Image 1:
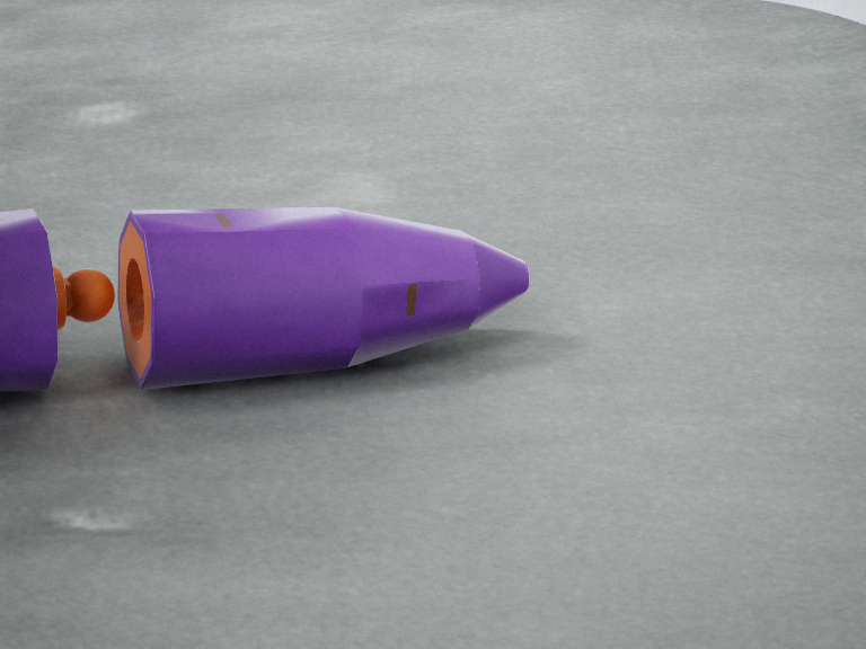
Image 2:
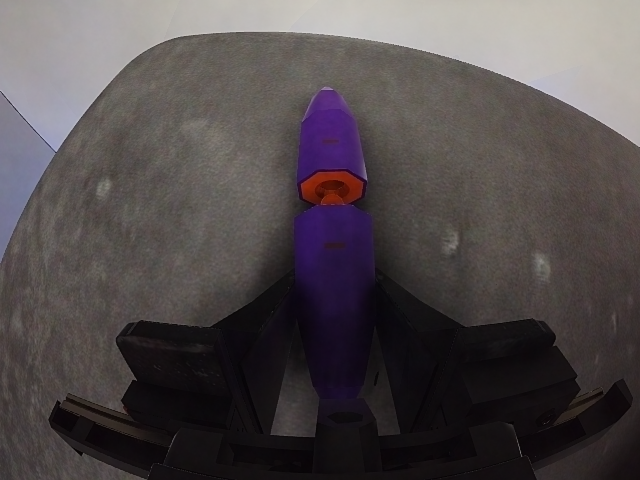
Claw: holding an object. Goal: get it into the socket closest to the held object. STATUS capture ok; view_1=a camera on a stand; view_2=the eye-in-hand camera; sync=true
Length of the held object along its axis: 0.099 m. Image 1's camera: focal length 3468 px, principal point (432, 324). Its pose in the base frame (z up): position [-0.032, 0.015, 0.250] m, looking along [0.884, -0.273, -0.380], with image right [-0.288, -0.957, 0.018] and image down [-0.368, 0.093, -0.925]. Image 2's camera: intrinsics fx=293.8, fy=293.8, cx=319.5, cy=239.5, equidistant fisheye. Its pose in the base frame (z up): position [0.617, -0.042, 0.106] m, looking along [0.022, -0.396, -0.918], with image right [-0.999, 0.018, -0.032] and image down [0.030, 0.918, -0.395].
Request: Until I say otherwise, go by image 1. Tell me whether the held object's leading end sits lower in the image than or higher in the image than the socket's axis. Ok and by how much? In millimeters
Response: 1.6 mm higher
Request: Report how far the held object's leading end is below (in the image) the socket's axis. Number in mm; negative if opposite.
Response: -1.6
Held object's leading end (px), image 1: (114, 293)
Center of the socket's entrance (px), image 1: (135, 299)
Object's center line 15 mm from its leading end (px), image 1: (41, 298)
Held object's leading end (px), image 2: (331, 195)
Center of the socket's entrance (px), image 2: (332, 190)
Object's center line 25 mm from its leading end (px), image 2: (333, 243)
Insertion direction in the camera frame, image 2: [-0.02, -0.91, 0.41]
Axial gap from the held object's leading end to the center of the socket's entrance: 4.4 mm
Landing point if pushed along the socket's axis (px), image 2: (331, 188)
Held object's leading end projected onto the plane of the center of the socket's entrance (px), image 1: (135, 291)
